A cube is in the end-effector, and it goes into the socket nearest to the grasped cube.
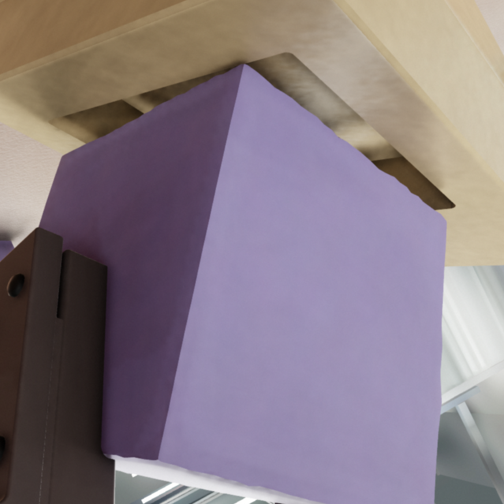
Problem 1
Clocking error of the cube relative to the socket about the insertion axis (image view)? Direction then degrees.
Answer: CCW 8.4 deg

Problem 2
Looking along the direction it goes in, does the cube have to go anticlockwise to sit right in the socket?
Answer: No

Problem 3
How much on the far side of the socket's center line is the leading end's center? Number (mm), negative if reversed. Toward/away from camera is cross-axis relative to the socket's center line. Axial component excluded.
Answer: -0.4

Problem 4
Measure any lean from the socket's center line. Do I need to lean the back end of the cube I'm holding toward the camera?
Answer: No.

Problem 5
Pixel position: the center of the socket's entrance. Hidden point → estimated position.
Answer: (255, 165)

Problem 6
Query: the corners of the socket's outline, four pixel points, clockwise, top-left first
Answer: (45, 121), (290, 50), (459, 208), (237, 226)

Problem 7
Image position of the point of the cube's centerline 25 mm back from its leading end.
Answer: (228, 298)

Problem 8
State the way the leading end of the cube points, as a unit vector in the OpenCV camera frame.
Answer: [0.19, -0.90, 0.38]

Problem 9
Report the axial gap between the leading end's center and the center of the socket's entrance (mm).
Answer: 4.8

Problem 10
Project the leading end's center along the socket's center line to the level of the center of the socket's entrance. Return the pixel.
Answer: (254, 164)

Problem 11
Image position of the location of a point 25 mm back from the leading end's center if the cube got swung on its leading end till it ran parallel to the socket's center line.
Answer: (229, 301)
